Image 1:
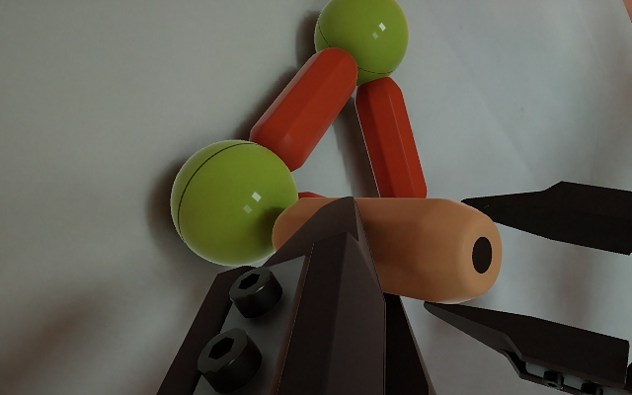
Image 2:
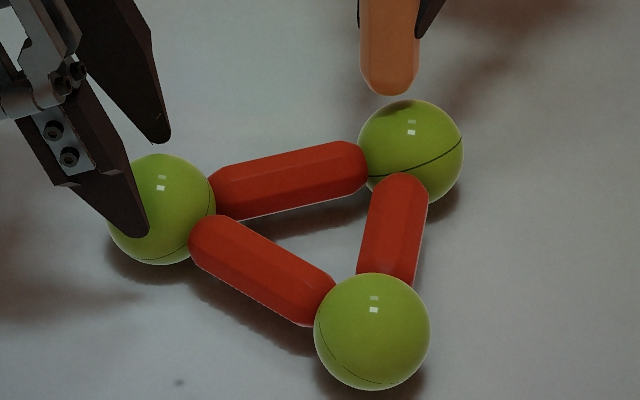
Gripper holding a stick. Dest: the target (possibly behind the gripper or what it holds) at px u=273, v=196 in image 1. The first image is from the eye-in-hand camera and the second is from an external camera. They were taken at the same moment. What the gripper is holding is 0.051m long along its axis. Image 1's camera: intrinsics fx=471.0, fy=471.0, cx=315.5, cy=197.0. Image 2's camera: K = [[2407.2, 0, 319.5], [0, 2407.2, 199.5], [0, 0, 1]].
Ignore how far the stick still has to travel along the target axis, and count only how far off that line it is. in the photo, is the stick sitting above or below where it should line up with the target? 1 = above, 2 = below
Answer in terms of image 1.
2
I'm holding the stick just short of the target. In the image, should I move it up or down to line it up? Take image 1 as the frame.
up
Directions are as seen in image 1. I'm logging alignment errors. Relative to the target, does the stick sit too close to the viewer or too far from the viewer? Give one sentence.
It sits too far from the viewer.
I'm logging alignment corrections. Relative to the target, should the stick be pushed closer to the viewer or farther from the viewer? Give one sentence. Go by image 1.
It should be pushed closer to the viewer.
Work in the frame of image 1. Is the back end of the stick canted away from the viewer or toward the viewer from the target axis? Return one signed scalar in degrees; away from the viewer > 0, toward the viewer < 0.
-2
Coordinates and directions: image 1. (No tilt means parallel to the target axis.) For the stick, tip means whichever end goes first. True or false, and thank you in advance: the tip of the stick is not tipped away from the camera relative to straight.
False
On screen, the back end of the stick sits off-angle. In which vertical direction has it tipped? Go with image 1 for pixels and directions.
Down
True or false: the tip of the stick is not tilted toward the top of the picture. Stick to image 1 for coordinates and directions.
False
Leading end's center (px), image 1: (292,235)
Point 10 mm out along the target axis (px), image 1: (298,191)
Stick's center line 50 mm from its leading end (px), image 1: (479,254)
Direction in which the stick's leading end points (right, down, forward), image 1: [-0.65, 0.00, 0.76]
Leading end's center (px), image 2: (389,86)
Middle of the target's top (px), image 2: (412,110)
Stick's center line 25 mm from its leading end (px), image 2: (389,17)
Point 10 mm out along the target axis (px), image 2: (414,85)
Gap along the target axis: 4.0 mm
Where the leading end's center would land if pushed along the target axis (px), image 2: (389,96)
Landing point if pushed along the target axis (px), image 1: (282,235)
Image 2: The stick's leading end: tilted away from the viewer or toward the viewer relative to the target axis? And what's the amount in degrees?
Toward, 6 deg
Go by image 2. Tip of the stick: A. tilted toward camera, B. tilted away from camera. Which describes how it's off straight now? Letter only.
A
